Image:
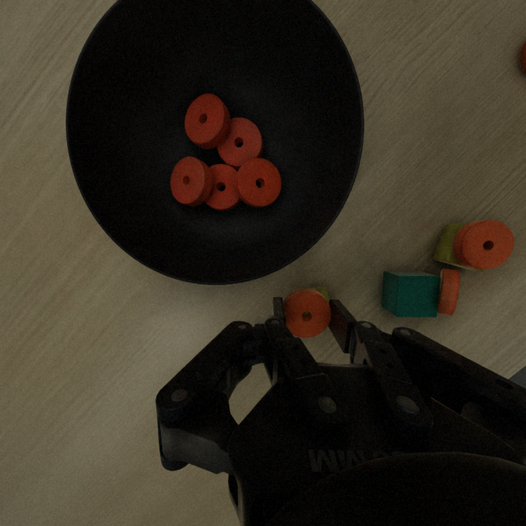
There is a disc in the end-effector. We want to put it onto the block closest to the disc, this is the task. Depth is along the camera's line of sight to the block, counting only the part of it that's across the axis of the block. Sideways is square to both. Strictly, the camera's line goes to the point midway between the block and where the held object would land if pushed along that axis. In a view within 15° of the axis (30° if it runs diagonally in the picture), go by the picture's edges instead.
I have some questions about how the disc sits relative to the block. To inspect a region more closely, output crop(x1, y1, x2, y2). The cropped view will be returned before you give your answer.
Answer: crop(240, 240, 360, 360)
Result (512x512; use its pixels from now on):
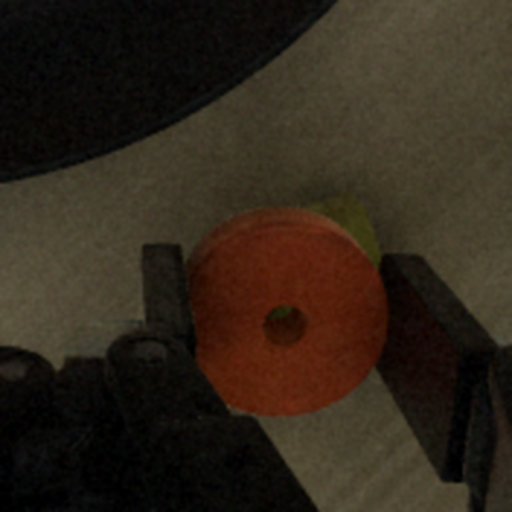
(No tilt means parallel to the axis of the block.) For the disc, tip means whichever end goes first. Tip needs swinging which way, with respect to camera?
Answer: Away from the camera.
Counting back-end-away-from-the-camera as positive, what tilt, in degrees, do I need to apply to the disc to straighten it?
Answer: -6.8 degrees
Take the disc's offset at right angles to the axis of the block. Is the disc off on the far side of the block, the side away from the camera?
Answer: No
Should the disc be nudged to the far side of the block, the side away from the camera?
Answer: Yes
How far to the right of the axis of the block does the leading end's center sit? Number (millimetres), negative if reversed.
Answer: -7.2
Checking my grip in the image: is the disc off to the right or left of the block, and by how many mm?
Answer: Left, 7.2 mm
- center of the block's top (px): (313, 294)
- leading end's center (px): (274, 298)
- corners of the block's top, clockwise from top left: (215, 250), (364, 201), (410, 337), (262, 384)
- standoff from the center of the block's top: 19.5 mm
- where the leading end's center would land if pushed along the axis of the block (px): (260, 266)
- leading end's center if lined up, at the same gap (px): (332, 329)
